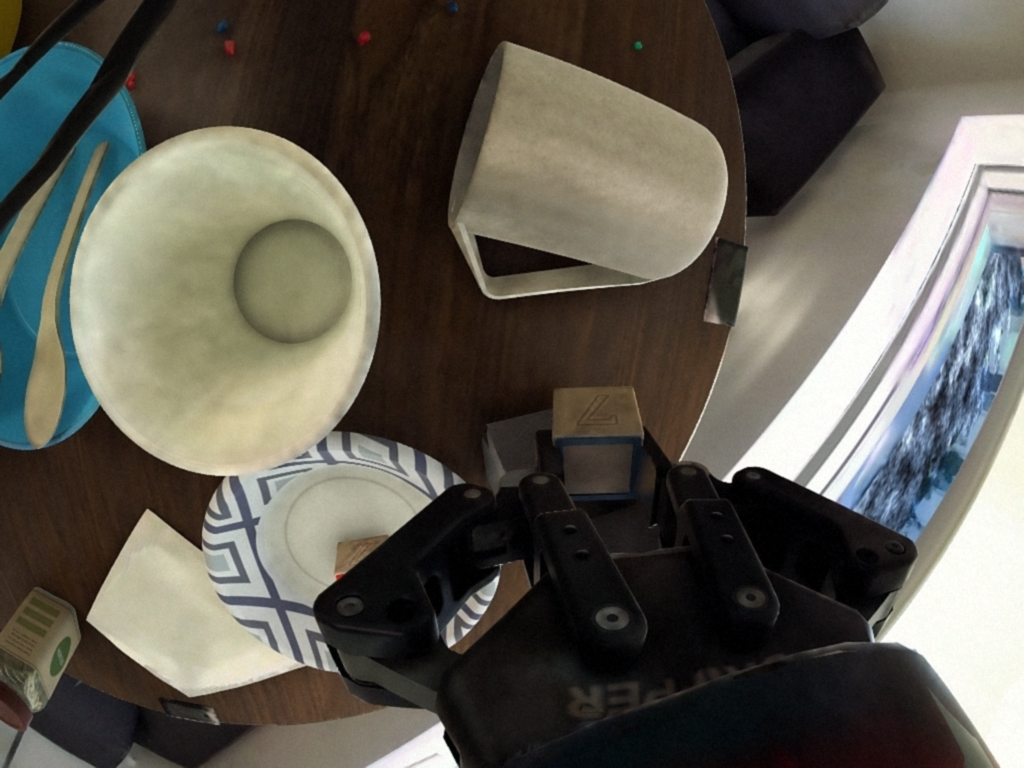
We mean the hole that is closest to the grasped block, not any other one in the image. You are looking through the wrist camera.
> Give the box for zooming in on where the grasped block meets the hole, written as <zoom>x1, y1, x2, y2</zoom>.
<zoom>450, 380, 680, 610</zoom>
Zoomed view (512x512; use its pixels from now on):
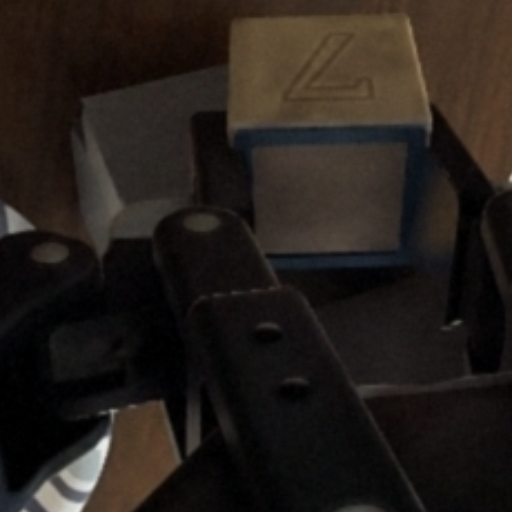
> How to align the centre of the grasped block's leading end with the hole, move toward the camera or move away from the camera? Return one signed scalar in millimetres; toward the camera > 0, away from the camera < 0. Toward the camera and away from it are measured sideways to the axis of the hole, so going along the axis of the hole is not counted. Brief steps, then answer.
Leading end at (322, 208), hole at (302, 236)
Gap along the axis ≈ 7.1 mm
Pushed straight in, it lands at (320, 237)
Its miss has a component of 1.1 px toward the camera
Scale that way ≈ 4.02 px/mm
Offset = 1.1 / 4.02 = 0.3 mm
Answer: -0.3
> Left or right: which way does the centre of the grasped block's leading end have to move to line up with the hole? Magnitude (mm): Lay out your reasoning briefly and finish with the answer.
Leading end at (322, 208), hole at (302, 236)
Gap along the axis ≈ 7.1 mm
Pushed straight in, it lands at (320, 237)
Its miss has a component of 18.2 px right
Scale that way ≈ 5.63 px/mm
Offset = 18.2 / 5.63 = 3.2 mm
Answer: 3.2 mm left
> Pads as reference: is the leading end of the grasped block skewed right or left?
right
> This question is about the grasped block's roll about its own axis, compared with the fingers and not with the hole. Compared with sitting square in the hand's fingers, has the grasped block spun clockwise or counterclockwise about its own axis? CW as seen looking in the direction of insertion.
clockwise
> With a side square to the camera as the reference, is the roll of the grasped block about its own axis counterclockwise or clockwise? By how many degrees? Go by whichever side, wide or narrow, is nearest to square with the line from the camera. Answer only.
5 degrees counterclockwise
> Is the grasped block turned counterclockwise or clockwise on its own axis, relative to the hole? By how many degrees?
21 degrees clockwise
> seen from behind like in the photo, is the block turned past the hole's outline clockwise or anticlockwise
clockwise
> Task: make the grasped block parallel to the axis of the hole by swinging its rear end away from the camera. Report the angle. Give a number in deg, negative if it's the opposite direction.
-1
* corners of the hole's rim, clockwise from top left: (186, 200), (347, 156), (426, 271), (248, 328)
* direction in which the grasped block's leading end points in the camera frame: [0.08, 0.85, 0.52]
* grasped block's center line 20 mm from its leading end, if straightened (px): (325, 119)
